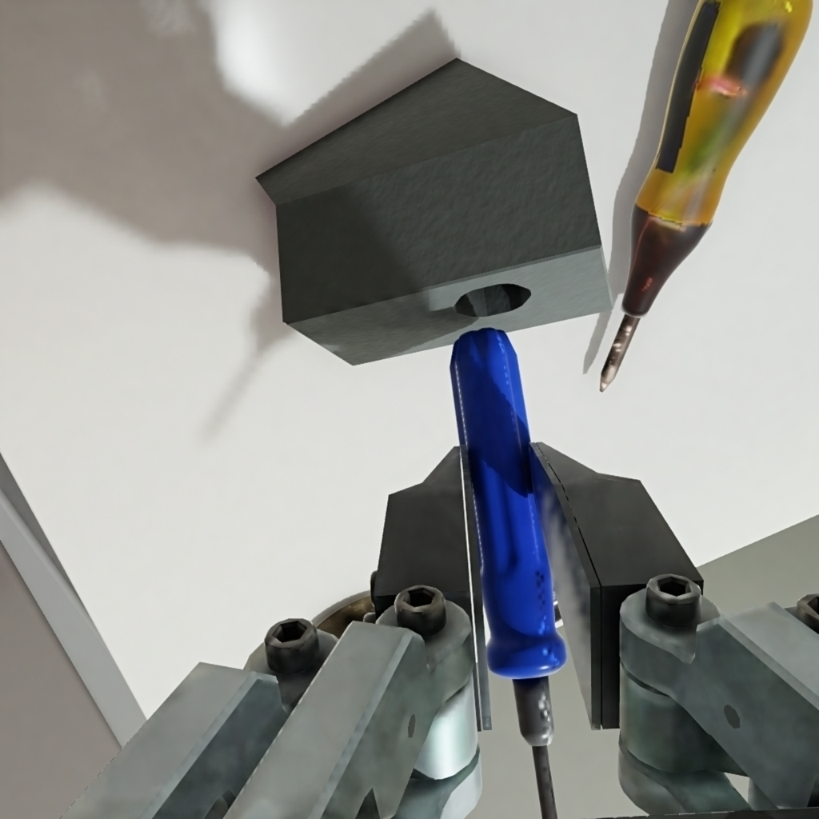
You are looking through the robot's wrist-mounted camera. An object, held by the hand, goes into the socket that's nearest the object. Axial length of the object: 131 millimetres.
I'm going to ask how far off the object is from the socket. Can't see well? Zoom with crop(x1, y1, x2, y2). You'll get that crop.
crop(260, 220, 640, 600)
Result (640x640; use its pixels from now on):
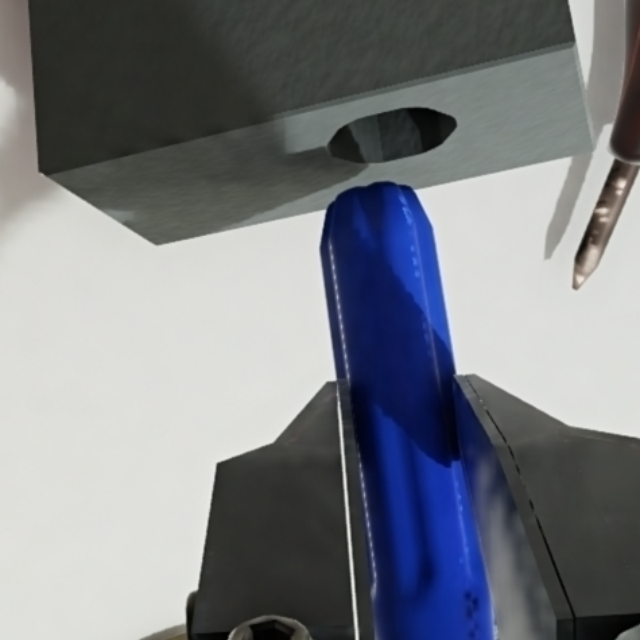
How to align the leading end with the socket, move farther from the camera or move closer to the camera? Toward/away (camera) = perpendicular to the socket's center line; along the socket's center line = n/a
closer
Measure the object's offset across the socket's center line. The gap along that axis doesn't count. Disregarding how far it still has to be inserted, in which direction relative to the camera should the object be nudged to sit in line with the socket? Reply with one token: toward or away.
toward
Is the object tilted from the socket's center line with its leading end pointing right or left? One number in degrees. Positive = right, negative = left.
-1
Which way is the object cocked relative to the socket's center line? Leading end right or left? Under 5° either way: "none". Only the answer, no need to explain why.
none
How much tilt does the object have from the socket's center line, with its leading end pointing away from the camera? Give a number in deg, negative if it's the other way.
-1
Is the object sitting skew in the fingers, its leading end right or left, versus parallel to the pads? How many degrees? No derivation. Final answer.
left, 3°
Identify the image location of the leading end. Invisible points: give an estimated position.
[369, 192]
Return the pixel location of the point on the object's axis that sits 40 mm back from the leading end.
[417, 517]
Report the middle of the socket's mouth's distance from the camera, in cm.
14.6 cm
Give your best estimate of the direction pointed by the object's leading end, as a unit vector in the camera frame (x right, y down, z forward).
[-0.11, -0.97, 0.23]
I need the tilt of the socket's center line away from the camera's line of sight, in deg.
68°
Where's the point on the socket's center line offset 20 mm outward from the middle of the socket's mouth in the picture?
[413, 293]
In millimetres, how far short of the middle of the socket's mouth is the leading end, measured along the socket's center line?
6 mm
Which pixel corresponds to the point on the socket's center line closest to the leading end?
[397, 180]
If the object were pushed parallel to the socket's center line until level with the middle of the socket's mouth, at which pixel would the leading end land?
[363, 149]
